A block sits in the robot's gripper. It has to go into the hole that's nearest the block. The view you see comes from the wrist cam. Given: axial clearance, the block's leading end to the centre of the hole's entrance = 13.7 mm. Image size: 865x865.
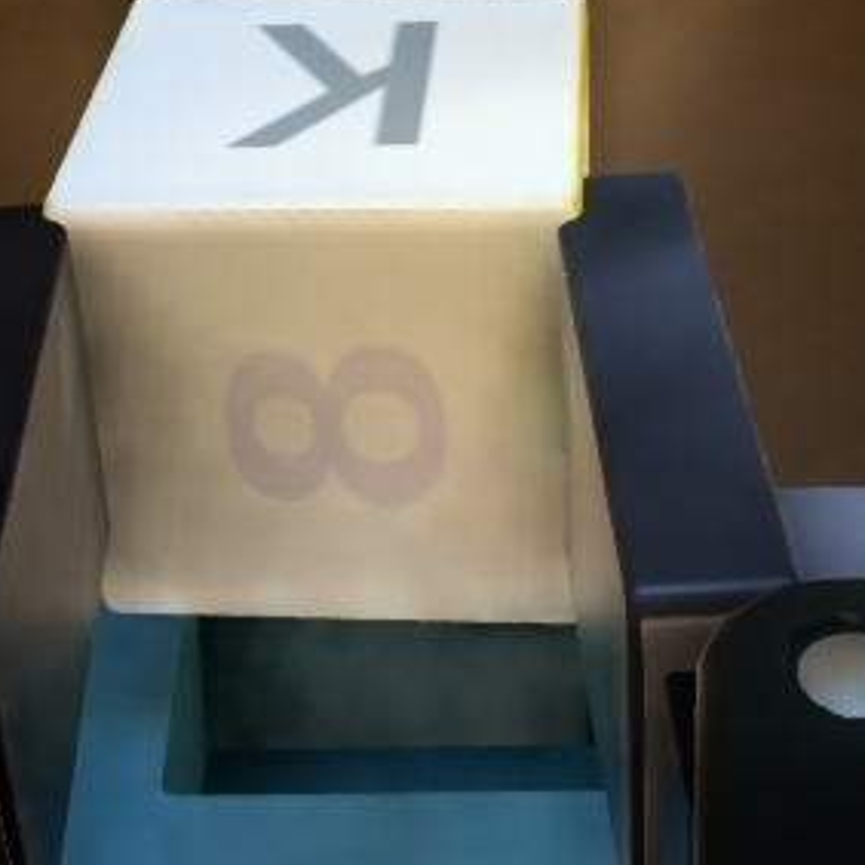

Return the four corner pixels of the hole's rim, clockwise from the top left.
(191, 552), (603, 543), (655, 789), (159, 796)

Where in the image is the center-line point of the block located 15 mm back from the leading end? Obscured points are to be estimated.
(347, 288)

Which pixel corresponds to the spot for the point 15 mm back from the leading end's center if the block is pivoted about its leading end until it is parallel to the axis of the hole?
(355, 272)

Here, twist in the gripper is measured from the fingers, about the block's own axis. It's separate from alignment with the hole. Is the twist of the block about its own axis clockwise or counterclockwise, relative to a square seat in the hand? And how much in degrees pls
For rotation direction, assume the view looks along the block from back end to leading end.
6° clockwise

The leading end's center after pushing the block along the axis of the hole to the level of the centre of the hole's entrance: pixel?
(369, 660)

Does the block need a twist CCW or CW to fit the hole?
It needs a 6° twist CCW.

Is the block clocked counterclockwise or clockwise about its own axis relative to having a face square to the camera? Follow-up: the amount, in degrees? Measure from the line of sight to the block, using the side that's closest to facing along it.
8° clockwise

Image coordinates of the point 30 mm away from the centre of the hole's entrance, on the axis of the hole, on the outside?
(387, 251)

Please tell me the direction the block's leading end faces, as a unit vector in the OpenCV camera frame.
[0.09, 0.86, 0.49]

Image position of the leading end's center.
(362, 482)

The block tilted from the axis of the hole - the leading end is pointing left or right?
right

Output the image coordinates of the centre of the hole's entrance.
(400, 659)

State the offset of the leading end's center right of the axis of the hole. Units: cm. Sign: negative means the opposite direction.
-0.21

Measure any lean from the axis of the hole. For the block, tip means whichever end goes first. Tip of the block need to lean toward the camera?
Yes

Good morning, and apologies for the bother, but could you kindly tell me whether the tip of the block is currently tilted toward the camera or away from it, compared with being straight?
Away
